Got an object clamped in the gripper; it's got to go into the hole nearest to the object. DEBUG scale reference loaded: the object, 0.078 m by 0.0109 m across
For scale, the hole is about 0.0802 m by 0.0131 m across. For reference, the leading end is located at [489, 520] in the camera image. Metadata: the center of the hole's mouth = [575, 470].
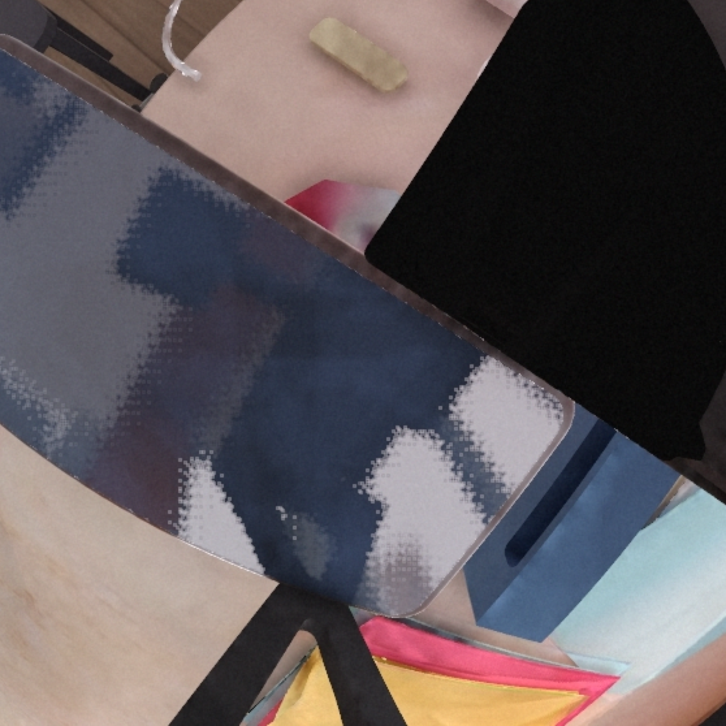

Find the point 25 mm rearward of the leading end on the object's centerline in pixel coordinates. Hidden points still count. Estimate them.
[404, 486]
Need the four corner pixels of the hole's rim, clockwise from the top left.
[634, 363], [655, 373], [511, 572], [502, 549]
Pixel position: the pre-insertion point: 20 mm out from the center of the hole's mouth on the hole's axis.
[527, 444]
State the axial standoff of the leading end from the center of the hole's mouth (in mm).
29.7
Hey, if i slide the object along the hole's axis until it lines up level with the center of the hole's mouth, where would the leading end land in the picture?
[574, 556]
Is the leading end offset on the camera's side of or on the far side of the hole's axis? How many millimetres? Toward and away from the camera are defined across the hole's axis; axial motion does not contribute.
20.1 mm to the camera's side
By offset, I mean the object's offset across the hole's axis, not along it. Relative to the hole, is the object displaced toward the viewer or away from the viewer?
Toward the viewer
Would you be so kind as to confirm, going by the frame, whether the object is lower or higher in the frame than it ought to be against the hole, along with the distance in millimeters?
Lower, 23.8 mm
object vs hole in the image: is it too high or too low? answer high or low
low
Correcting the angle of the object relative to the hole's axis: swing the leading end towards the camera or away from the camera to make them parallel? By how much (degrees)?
9° towards
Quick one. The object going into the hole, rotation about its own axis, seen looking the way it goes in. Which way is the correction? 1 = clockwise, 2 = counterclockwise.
2
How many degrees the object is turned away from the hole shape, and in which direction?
2° clockwise
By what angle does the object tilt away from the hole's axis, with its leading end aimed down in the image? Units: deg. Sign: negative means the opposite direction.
-2
